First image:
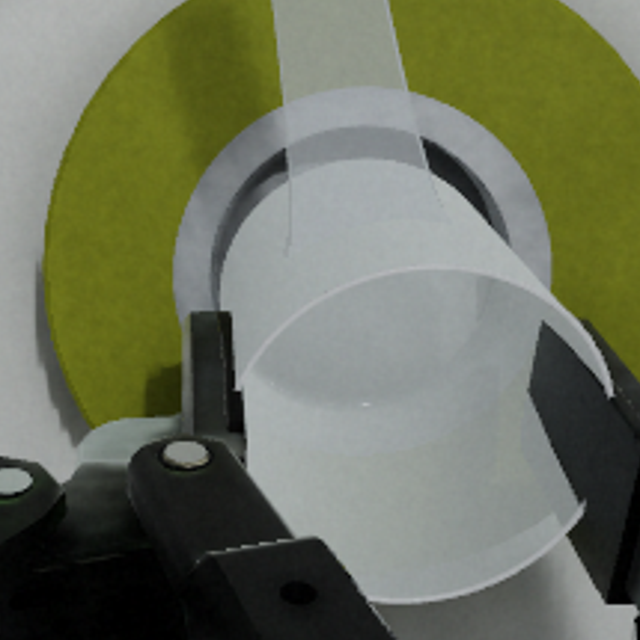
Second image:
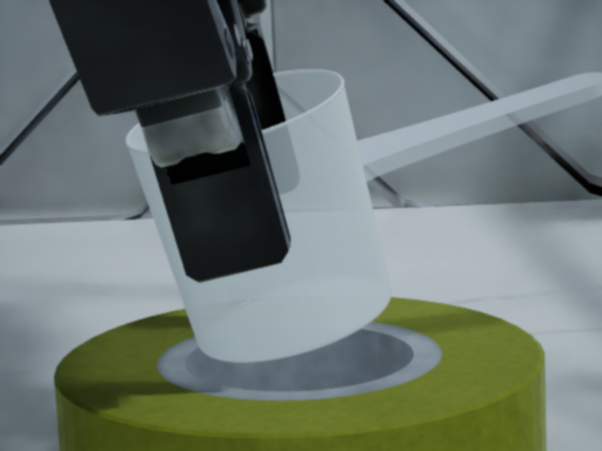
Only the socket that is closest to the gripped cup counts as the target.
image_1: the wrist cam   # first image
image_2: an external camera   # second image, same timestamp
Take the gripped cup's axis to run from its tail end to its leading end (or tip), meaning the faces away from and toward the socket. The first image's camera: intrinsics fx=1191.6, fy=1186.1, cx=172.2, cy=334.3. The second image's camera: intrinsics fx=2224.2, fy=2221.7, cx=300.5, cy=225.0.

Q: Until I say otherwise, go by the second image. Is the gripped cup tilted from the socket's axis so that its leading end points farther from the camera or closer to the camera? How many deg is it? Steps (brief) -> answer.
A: If it were straight, the gripped cup would be seen about 74° from end-on
It's seen about 70° from end-on
Its tail end leans 74 - 70 = 4° closer to the camera, so its leading end points farther from the camera
Answer: Farther, 4 degrees
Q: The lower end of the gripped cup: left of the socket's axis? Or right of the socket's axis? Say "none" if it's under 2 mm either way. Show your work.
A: Leading end at (295, 320), socket at (299, 357)
Gap along the axis ≈ 7.9 mm
Pushed straight in, it lands at (297, 355)
Its miss has a component of 1.9 px left
Scale that way ≈ 4.66 px/mm
Offset = 1.9 / 4.66 = 0.4 mm
Answer: none
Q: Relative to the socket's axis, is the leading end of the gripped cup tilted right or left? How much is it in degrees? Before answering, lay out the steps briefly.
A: Leading end at (295, 320)
10 mm back along its center line: (283, 277)
If it were straight, that would be at (293, 275)
The difference has a component of 10.5 px left
At about 4.7 px/mm, that's 10.5 / 4.7 = 2.2 mm
Its tail end leans asin(2.2 / 10) = 13° that way, so its leading end points right
Answer: Right, 13 degrees
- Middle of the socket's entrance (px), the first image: (359, 277)
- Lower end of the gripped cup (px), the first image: (356, 288)
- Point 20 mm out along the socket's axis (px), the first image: (369, 300)
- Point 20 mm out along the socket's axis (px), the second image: (295, 266)
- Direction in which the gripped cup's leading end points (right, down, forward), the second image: [0.26, 0.92, 0.30]
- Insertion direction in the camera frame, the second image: [0.04, 0.97, 0.23]
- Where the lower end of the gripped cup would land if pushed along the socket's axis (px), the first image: (353, 279)
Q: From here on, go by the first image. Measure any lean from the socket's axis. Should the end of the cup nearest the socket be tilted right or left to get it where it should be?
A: right
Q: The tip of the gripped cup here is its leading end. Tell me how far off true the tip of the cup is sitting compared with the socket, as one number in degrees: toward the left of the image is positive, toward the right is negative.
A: 5°
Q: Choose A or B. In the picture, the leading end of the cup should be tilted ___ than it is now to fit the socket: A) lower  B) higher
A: A
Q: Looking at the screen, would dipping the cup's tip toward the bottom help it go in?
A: Yes
